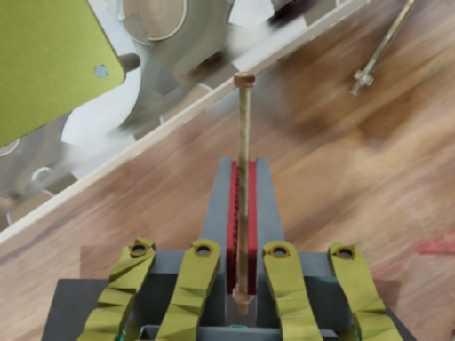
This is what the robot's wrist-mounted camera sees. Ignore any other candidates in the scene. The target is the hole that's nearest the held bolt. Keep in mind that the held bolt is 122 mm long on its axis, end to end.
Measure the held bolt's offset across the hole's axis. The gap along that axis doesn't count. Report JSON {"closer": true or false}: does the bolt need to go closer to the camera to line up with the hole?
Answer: {"closer": false}
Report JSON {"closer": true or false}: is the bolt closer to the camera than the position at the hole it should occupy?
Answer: {"closer": true}
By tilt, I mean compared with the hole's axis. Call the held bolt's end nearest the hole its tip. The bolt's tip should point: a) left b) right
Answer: a
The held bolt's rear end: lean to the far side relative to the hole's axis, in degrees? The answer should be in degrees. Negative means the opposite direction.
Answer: -12
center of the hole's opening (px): (238, 333)
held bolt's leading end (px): (243, 312)
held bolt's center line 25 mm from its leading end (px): (243, 273)
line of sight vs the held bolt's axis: 46 deg
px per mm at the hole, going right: 1.9
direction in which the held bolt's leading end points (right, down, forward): [0.01, 0.88, 0.47]
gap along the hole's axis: 15.5 mm
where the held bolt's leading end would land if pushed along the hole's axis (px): (239, 339)
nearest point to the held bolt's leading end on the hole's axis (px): (242, 307)
